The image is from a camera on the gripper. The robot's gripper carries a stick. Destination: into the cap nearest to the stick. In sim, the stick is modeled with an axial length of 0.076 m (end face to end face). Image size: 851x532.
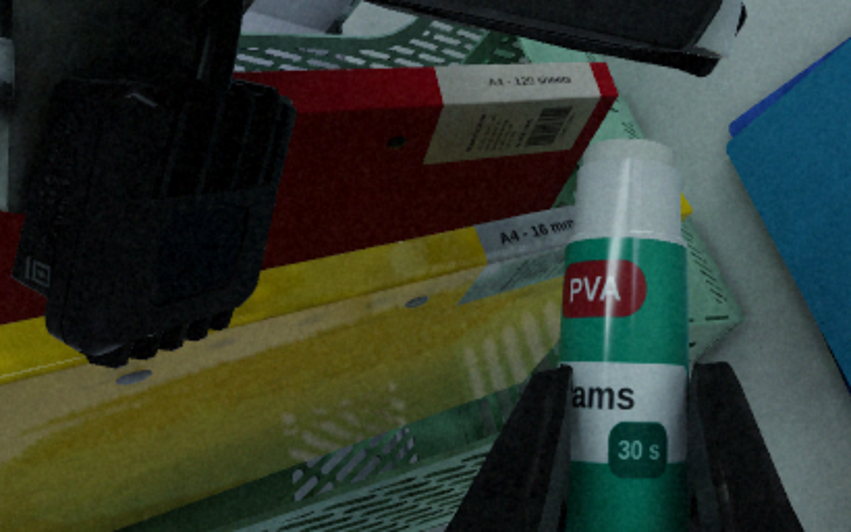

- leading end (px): (629, 152)
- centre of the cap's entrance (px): (669, 44)
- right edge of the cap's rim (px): (723, 57)
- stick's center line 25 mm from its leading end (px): (624, 308)
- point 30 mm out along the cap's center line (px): (624, 226)
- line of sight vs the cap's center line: 85.2°
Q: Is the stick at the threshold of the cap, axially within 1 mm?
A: no
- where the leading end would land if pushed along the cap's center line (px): (656, 44)
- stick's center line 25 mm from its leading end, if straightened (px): (593, 296)
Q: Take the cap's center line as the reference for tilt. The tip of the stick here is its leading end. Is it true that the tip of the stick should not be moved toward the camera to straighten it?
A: No
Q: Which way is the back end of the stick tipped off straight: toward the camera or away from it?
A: The back end is tipped toward the camera.
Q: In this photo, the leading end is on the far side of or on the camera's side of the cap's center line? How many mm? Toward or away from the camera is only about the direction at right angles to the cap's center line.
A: Can't tell exactly from this view: probably between 1.0 mm to the far side and 18.0 mm to the far side. I'd look again from closer, or from another side.
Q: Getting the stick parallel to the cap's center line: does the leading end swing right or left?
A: right
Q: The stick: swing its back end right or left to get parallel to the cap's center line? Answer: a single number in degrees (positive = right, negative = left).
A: -11.9
